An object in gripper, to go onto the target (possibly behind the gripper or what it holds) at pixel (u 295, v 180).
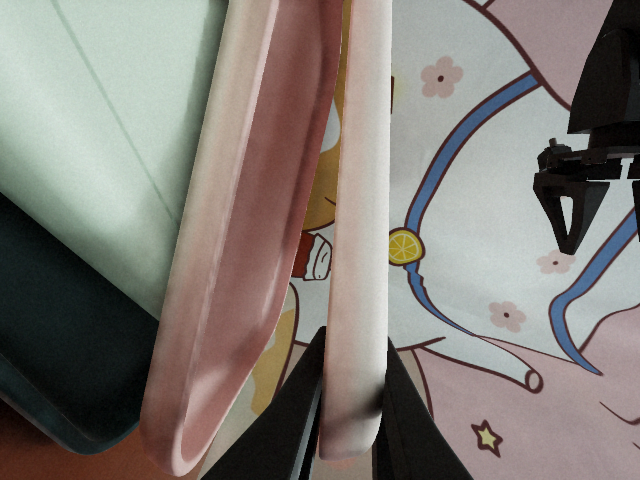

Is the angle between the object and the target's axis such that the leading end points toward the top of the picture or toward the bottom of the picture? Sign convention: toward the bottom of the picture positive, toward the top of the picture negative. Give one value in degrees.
10
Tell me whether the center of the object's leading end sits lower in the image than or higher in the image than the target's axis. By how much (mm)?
1.9 mm higher
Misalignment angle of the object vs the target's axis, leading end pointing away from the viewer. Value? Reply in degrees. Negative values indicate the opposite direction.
0
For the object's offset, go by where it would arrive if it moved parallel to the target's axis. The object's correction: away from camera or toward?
Toward the camera.
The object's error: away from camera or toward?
Away from the camera.
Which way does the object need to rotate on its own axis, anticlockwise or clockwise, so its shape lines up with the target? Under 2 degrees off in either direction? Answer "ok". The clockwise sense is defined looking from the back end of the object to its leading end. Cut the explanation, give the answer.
anticlockwise
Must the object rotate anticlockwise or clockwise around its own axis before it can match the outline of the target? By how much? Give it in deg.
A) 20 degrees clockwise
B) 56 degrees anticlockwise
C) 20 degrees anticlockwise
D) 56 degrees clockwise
C
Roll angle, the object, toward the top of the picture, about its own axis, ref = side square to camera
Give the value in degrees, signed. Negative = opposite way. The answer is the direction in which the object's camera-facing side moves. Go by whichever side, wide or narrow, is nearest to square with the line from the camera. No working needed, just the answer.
29
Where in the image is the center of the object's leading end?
(341, 188)
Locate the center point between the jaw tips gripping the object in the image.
(352, 342)
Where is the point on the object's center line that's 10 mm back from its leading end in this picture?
(357, 189)
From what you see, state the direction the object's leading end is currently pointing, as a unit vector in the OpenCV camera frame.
[-0.99, -0.07, 0.08]
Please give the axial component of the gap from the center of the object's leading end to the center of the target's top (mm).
26.6
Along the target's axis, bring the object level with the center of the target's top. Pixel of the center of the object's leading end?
(299, 178)
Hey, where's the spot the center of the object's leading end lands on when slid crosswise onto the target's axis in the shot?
(340, 191)
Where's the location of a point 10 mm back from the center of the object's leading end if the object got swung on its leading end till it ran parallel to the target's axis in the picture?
(356, 192)
